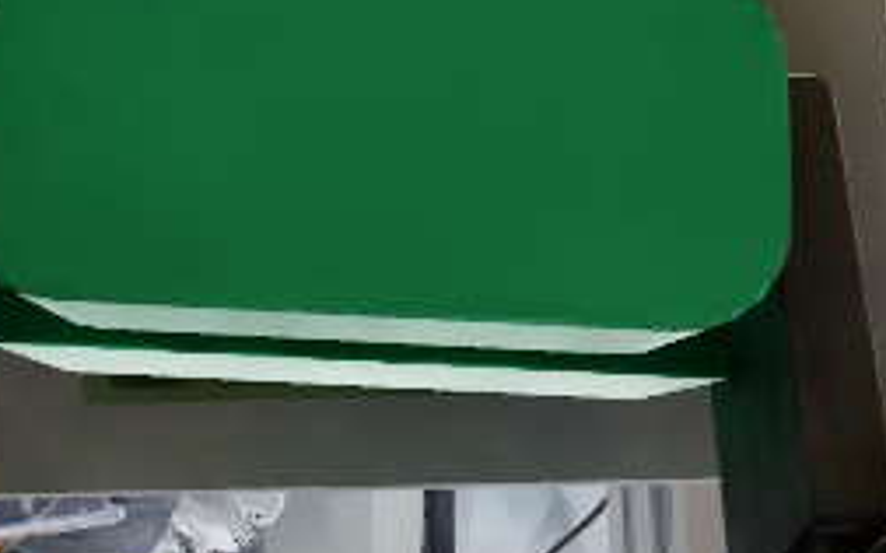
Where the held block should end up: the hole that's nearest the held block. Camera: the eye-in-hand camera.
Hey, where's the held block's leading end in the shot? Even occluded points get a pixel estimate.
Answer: (361, 240)

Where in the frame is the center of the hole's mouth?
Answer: (369, 246)

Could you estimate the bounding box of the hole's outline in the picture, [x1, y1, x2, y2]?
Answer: [109, 103, 645, 389]

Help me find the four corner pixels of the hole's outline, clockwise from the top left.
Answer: (111, 126), (627, 103), (645, 374), (109, 389)

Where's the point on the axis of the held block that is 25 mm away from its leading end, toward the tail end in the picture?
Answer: (366, 200)

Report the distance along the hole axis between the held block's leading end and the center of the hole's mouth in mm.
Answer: Can't tell exactly from nearly end-on: probably 10 to 28 mm. A look from the side would settle it.

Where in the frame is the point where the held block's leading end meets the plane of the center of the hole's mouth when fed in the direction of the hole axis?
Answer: (374, 247)

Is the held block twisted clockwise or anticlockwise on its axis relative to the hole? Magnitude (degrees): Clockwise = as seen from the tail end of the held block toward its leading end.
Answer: 4° clockwise

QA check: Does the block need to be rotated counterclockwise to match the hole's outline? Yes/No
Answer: Yes

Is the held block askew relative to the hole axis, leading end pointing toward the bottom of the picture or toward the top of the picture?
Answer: Down

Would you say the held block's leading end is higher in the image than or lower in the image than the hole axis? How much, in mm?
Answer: 0 mm

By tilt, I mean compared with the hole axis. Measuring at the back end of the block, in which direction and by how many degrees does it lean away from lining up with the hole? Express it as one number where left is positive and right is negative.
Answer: -8°

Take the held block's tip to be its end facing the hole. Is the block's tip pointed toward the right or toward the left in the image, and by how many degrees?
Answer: Toward the left, 8°

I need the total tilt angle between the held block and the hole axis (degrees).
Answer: 9
